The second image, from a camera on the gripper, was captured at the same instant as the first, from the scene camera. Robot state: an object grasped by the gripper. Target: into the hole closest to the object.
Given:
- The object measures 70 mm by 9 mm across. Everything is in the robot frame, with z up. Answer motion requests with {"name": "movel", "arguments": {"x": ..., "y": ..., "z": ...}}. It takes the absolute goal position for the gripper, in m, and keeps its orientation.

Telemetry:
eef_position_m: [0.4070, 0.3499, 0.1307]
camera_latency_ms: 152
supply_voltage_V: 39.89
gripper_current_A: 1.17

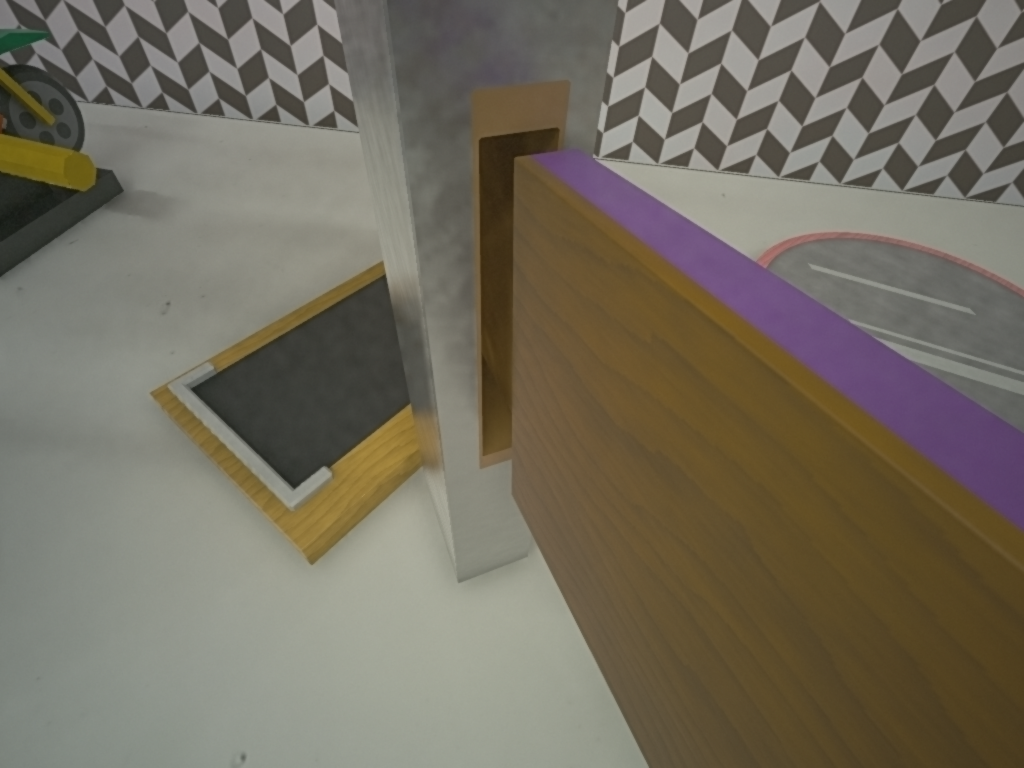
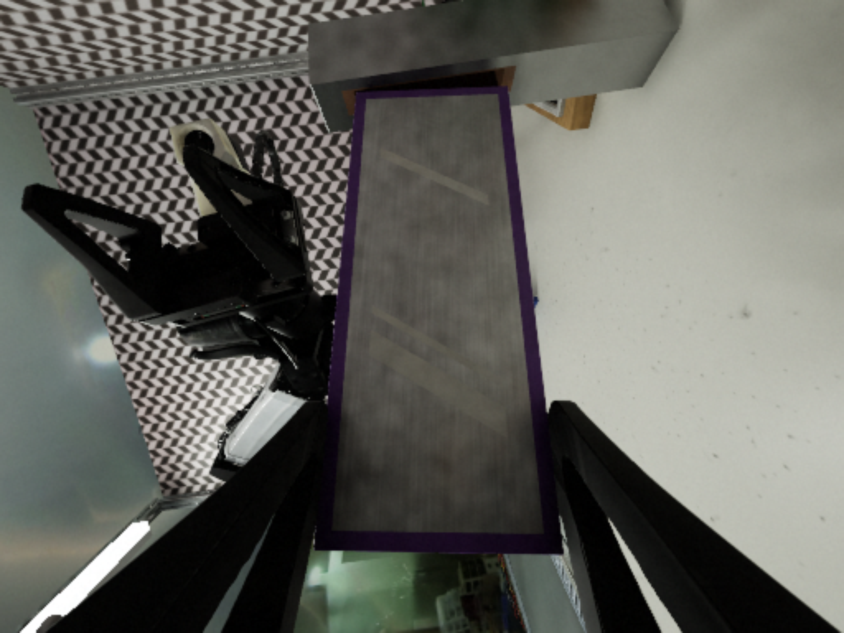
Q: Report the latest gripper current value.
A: 1.17 A
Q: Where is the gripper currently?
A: [0.4070, 0.3499, 0.1307]
